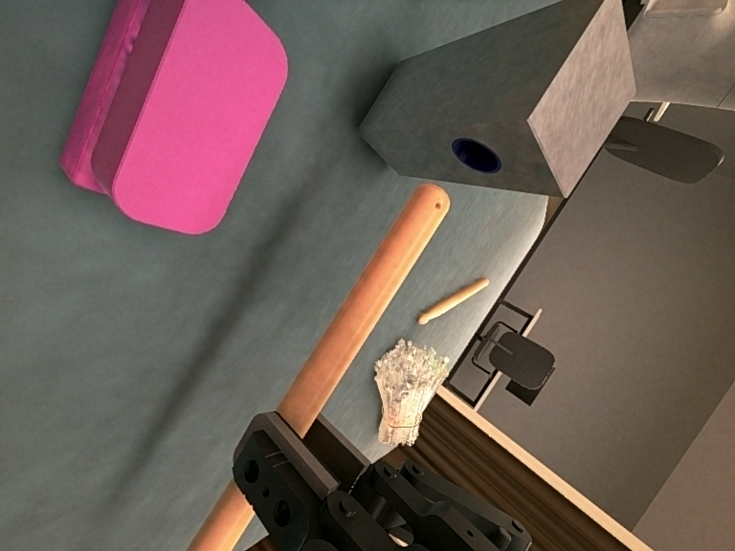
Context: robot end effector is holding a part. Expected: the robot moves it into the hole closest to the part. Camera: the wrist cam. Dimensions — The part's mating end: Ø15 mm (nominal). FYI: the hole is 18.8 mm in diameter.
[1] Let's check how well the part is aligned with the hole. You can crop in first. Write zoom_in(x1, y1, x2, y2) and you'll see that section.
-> zoom_in(320, 50, 570, 300)
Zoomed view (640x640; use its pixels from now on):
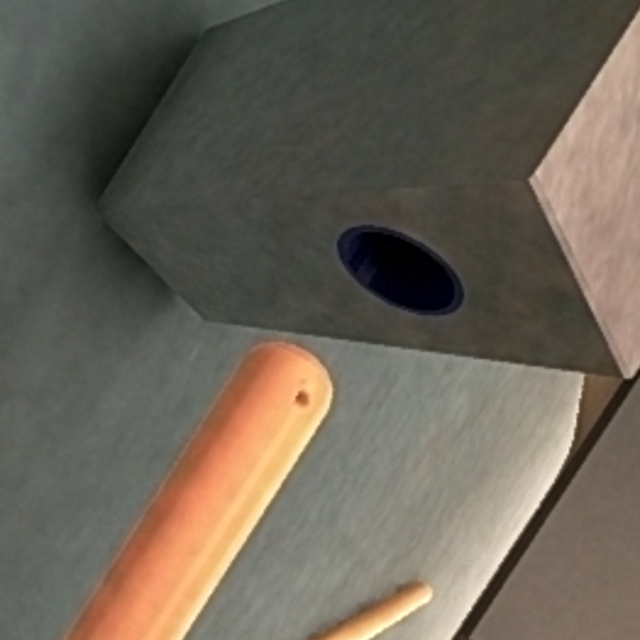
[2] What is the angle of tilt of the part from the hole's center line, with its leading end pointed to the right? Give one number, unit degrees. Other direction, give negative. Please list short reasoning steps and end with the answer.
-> Leading end at (302, 355)
50 mm back along its center line: (124, 637)
If it were straight, that would be at (123, 636)
The difference has a component of 0.8 px to the right
At about 6.61 px/mm, that's 0.8 / 6.61 = 0.1 mm
Its rear end leans asin(0.1 / 50) = 0° that way
Answer: 0
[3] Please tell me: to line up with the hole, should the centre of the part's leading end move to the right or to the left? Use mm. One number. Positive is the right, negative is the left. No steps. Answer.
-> 5.5
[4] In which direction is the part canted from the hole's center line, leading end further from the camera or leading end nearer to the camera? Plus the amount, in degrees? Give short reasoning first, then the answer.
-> If it were straight, the part would be seen about 71° from end-on
It's seen about 71° from end-on
Its rear end leans 71 - 71 = 0°
Answer: 0°
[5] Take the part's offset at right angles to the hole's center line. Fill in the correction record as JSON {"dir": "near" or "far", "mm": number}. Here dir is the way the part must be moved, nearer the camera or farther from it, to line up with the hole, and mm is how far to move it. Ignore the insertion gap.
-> {"dir": "far", "mm": 5.9}
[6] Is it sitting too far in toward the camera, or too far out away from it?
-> Too far in toward the camera
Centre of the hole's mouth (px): (398, 273)
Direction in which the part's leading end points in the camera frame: [0.53, -0.84, -0.02]
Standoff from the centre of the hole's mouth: 20.6 mm
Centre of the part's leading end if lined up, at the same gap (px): (326, 385)
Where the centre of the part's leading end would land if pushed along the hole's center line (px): (377, 238)
